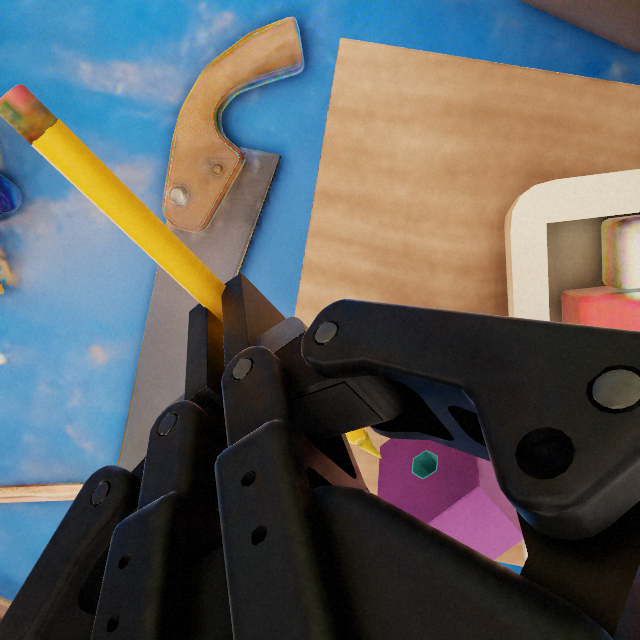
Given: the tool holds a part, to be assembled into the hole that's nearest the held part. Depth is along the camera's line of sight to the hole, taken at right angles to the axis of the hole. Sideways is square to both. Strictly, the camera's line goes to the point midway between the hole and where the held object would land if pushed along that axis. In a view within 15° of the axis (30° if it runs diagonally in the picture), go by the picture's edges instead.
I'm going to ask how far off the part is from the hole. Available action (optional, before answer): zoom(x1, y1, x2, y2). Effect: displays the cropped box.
zoom(340, 410, 460, 530)
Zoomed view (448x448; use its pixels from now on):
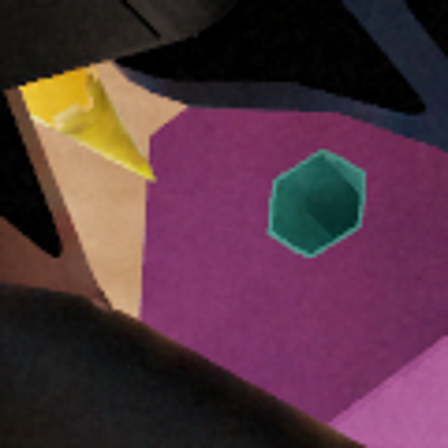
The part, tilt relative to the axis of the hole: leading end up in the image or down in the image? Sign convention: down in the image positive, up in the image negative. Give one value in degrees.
1
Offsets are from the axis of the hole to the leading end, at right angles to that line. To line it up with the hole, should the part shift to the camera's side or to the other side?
the camera's side
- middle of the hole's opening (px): [316, 203]
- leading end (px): [153, 178]
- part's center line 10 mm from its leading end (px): [99, 126]
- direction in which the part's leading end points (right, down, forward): [0.57, 0.63, 0.53]
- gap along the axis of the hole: 15.8 mm
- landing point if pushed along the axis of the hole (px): [230, 250]
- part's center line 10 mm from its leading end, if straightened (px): [101, 129]
